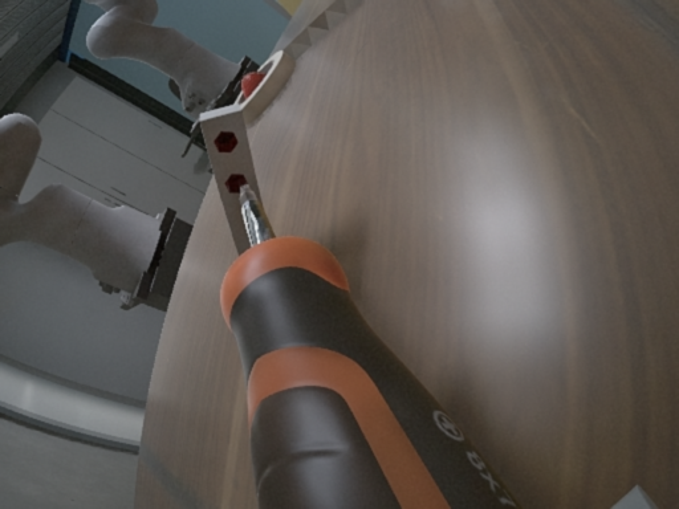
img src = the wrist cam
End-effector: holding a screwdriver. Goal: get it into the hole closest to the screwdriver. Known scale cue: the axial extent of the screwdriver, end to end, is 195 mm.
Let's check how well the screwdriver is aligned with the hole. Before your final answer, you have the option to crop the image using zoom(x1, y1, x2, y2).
zoom(160, 120, 300, 260)
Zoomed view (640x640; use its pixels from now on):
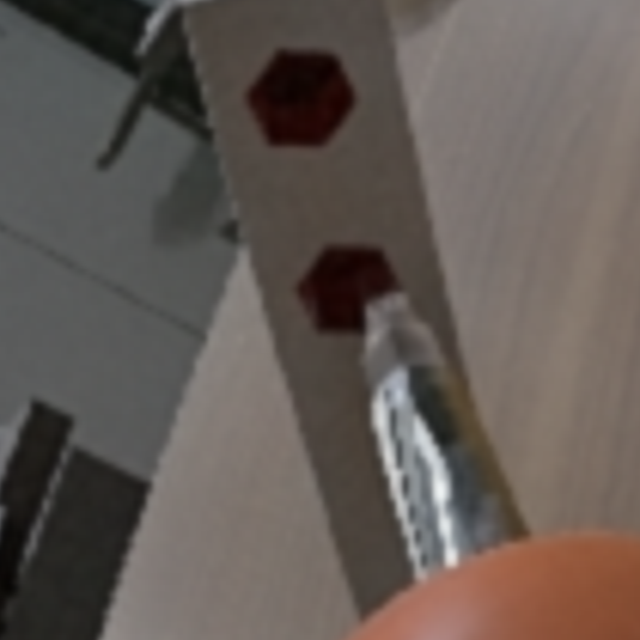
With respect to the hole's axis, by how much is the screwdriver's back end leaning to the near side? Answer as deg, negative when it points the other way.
+1
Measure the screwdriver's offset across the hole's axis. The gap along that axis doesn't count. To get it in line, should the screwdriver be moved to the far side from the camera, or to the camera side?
To the far side from the camera, 2.8 mm.
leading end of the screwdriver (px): (385, 304)
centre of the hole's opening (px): (348, 290)
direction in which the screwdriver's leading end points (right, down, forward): [-0.37, -0.53, 0.76]
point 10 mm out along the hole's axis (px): (358, 327)
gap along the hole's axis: 12.9 mm
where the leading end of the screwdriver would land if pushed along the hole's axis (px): (370, 258)
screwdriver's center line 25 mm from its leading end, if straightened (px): (421, 417)
